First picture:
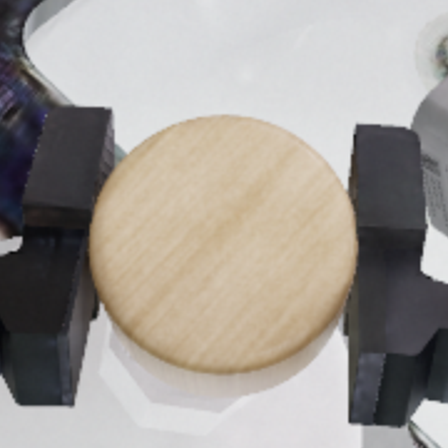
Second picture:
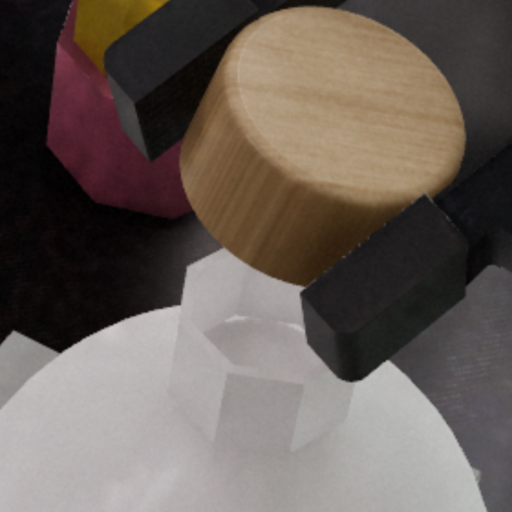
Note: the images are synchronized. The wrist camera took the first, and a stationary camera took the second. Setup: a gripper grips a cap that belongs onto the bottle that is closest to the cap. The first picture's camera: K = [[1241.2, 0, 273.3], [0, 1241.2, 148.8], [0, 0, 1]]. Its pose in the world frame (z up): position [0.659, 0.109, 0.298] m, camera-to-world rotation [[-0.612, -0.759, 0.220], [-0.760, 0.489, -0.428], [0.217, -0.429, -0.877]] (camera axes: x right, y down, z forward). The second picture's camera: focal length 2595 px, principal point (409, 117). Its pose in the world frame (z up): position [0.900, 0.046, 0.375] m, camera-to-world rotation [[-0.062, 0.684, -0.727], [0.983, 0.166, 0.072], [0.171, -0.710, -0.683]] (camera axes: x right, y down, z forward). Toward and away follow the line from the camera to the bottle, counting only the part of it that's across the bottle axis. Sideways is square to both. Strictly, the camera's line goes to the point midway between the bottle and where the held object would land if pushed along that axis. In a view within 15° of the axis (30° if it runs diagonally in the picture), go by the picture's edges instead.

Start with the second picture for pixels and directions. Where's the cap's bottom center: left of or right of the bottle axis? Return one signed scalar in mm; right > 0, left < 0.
0.1
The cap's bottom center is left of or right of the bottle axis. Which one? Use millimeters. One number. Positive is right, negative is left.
0.1
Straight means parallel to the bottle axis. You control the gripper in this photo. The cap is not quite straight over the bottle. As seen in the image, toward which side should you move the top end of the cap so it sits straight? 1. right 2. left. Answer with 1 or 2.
2
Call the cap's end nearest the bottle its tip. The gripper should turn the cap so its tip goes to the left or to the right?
So the tip goes to the right.
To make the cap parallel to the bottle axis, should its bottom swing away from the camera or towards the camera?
Towards
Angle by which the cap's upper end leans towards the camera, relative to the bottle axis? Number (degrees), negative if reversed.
2
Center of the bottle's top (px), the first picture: (196, 326)
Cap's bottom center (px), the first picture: (225, 275)
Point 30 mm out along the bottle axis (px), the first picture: (238, 247)
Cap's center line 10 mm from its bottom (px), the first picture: (224, 252)
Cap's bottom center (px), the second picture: (299, 188)
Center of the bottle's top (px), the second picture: (274, 308)
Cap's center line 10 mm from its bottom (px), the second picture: (328, 136)
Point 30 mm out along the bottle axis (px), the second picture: (309, 137)
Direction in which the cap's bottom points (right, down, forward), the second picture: [-0.36, 0.63, 0.69]
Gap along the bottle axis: 21.2 mm
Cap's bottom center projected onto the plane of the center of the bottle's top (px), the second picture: (275, 307)
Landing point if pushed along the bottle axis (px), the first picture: (196, 328)
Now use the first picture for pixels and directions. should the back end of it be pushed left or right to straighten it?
right
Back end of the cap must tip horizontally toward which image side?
Right
